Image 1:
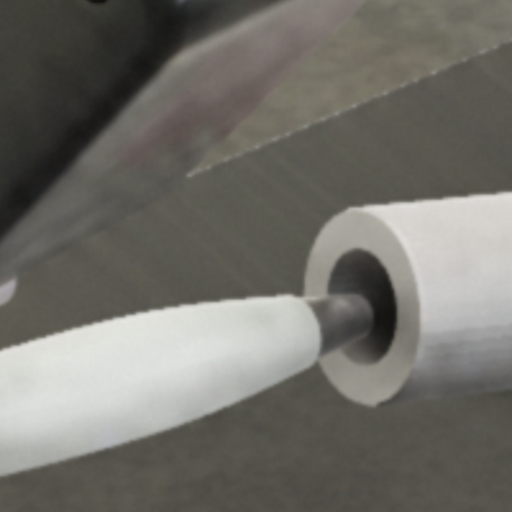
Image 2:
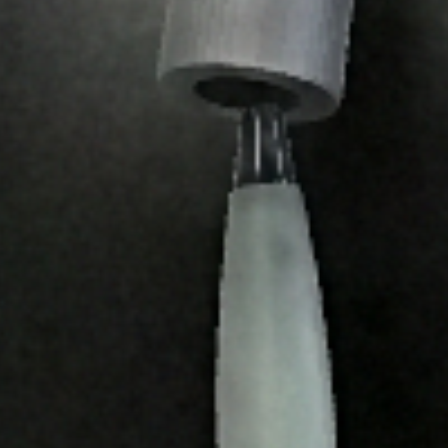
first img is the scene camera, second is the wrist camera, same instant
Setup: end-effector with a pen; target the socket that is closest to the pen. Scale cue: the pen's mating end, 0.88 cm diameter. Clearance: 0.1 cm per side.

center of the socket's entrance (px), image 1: [361, 307]
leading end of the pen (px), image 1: [360, 314]
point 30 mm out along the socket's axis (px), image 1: [90, 337]
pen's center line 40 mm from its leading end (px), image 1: [36, 403]
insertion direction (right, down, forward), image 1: [0.82, -0.09, 0.57]
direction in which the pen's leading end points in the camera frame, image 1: [0.72, -0.19, 0.67]
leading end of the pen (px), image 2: [261, 108]
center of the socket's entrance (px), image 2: [248, 95]
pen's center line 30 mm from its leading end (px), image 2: [276, 422]
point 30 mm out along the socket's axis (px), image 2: [204, 404]
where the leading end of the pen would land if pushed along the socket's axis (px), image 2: [263, 96]
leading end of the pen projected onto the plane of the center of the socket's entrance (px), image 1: [371, 313]
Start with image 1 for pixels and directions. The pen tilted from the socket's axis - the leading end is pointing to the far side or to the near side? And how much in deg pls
far side, 8°
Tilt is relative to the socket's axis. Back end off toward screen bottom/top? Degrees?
Toward screen bottom, 7°
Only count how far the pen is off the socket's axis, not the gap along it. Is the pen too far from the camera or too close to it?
Too close to the camera, by 1.4 mm.
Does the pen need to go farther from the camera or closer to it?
Farther from the camera, by 1.4 mm.
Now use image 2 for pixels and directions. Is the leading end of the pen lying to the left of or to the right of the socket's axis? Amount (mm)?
right, 1.5 mm
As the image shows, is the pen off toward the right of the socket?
Yes
